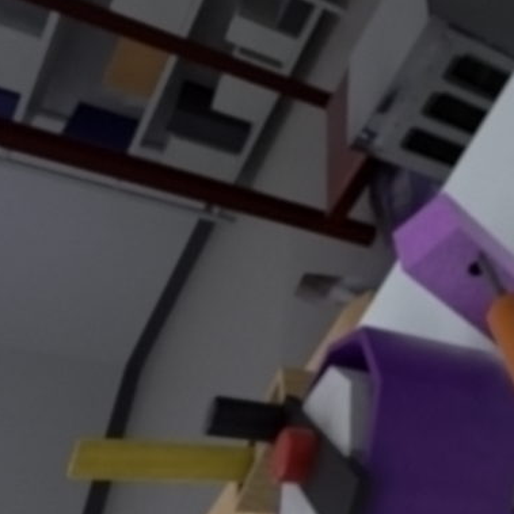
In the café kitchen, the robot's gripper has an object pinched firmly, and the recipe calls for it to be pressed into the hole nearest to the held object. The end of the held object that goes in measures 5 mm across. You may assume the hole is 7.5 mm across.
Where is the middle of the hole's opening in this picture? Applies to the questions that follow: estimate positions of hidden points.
(477, 268)
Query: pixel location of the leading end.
(480, 253)
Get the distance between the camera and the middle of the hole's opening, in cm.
27.9 cm
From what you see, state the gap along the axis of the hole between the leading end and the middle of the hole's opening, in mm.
1.6 mm
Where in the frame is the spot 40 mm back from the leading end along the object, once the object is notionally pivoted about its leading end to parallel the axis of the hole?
(508, 324)
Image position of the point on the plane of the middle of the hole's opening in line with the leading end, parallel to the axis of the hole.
(479, 251)
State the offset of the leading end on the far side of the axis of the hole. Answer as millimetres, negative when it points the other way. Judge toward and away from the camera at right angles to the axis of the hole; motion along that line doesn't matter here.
-7.8
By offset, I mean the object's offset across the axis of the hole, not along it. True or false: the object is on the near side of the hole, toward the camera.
True
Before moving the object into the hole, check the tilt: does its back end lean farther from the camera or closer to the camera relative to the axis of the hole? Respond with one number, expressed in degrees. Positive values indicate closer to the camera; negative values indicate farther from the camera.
11
